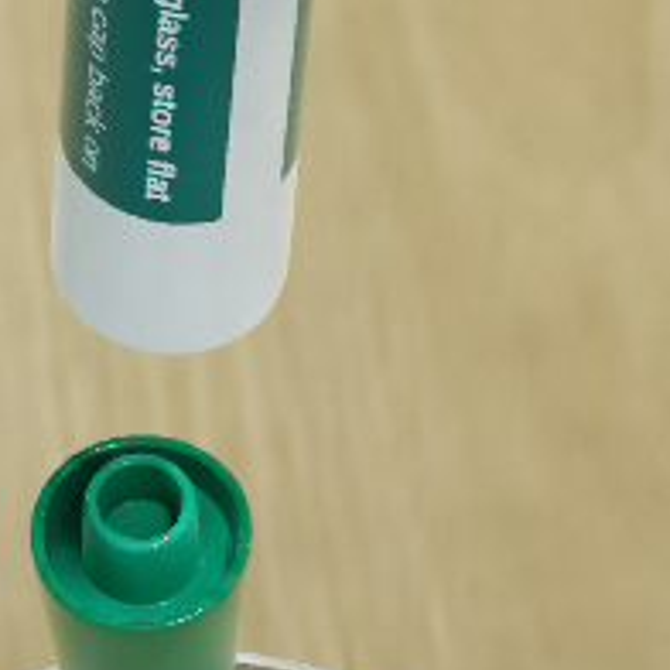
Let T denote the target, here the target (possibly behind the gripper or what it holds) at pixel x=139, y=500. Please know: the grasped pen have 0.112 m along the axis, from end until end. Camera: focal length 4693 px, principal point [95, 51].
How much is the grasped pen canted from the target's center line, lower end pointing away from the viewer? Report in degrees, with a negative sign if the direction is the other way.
-1.7
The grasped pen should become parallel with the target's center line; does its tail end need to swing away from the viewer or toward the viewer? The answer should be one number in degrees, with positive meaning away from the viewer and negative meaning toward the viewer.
-1.7
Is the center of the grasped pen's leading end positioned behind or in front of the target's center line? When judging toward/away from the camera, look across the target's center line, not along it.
Behind
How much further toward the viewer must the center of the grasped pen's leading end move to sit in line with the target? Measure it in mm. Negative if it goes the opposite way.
1.1
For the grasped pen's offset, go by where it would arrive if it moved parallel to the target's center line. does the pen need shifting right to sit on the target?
no
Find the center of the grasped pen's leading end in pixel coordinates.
[168, 258]
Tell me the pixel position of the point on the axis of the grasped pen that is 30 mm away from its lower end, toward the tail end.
[188, 25]
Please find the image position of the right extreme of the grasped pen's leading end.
[287, 258]
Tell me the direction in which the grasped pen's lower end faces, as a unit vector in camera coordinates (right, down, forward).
[-0.03, 0.59, 0.81]
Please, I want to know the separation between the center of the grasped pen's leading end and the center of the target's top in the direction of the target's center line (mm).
36.0 mm
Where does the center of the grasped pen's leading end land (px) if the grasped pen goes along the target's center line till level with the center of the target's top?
[175, 487]
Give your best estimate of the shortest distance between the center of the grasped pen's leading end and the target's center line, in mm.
3.2 mm
